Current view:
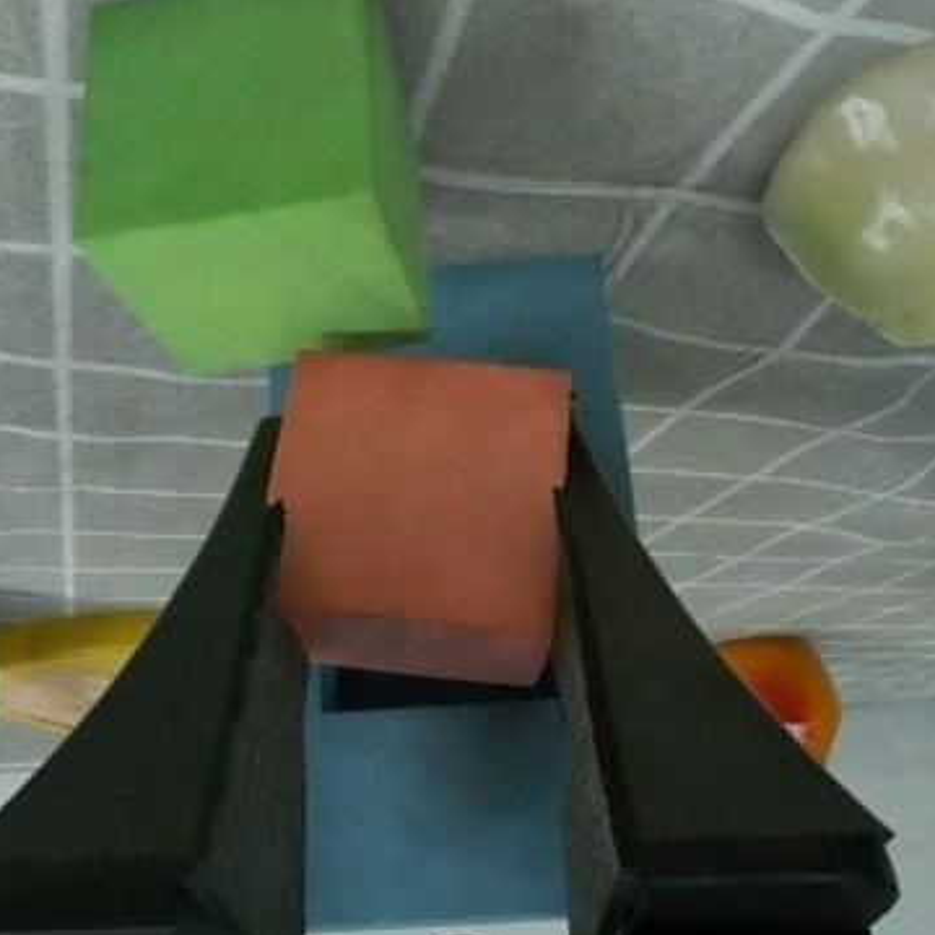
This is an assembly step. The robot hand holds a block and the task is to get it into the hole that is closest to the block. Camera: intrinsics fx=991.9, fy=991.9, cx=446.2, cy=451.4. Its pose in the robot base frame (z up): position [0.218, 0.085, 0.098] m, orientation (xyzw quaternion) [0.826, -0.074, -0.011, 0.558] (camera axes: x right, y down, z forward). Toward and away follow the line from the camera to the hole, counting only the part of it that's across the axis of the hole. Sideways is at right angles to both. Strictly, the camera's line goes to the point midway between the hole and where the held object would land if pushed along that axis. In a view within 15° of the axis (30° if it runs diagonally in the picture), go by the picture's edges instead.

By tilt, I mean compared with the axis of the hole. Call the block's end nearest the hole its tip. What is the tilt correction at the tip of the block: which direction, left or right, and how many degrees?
Right, 6°
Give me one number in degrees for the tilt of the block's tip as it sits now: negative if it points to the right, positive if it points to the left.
+6°
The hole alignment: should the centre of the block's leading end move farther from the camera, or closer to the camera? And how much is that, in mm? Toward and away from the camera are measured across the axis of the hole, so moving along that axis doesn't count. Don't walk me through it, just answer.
2.4 mm closer
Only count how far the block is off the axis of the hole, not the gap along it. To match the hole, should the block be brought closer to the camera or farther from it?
Closer
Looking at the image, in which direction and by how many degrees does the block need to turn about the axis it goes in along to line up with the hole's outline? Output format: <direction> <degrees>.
counterclockwise 9
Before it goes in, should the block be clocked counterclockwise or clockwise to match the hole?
counterclockwise
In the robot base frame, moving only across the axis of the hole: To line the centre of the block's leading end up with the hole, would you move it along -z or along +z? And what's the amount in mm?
2.6 mm +z
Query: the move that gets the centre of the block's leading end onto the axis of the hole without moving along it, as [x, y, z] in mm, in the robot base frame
[0.1, 0.0, 2.6]
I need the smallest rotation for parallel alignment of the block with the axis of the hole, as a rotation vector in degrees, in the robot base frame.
[1, 0, 6]
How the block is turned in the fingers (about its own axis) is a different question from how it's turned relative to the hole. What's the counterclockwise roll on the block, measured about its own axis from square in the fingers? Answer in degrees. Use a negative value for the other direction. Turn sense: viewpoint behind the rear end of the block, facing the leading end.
-8
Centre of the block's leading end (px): (428, 563)
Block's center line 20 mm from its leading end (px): (422, 520)
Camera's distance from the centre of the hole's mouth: 15.7 cm
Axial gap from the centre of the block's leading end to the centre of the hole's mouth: 6.0 mm
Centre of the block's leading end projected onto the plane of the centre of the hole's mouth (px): (434, 573)
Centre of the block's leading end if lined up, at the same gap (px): (429, 580)
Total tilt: 6°
